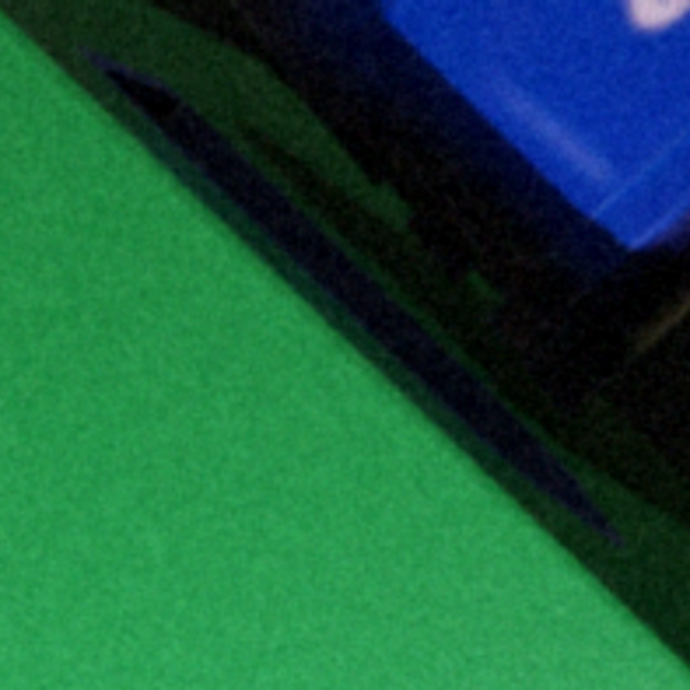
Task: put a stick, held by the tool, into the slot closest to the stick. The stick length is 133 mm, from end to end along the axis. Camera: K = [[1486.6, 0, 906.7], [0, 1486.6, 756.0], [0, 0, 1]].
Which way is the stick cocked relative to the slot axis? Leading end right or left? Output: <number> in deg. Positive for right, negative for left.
-7

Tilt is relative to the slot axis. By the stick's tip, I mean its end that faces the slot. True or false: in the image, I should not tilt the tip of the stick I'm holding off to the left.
True

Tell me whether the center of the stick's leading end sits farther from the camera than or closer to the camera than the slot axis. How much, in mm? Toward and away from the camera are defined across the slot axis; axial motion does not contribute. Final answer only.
farther, 10 mm

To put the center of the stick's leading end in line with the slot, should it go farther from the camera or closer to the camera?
closer

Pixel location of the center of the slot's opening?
(377, 311)

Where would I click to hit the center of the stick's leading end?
(400, 216)

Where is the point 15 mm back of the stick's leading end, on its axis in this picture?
(573, 59)

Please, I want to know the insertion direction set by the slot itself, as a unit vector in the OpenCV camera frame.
[-0.70, 0.69, 0.18]

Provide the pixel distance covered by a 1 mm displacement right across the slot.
18.3

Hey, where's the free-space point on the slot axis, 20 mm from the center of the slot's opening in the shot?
(597, 53)

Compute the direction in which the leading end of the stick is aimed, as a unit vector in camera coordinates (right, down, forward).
[-0.78, 0.61, 0.15]

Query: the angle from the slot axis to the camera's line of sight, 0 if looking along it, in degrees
78°

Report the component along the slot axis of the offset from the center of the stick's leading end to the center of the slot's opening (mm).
4 mm

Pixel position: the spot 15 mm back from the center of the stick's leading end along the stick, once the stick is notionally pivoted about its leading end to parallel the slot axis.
(552, 36)

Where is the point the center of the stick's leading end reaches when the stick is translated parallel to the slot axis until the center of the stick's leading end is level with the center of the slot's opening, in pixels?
(364, 259)

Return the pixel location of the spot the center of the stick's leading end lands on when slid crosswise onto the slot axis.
(417, 264)
